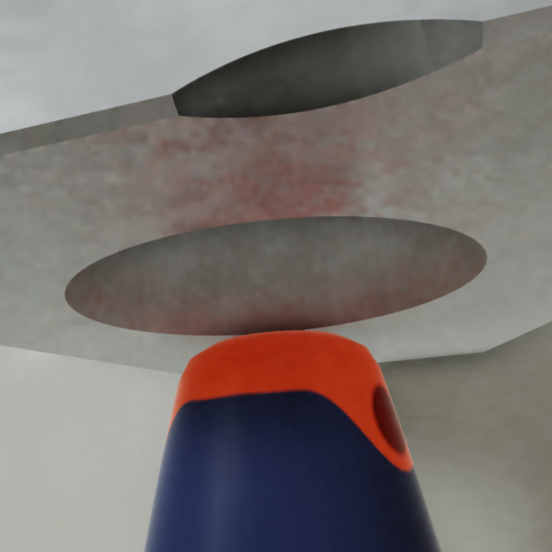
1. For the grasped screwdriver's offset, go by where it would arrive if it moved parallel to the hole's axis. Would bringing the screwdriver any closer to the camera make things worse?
No
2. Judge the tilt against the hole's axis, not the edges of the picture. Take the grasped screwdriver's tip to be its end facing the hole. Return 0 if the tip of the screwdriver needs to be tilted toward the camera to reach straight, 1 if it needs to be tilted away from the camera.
0
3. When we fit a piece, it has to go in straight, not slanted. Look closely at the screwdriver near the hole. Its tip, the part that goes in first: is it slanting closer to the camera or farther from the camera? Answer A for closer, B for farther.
B
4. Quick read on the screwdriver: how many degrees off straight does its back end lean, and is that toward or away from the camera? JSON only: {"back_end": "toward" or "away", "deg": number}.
{"back_end": "toward", "deg": 4}
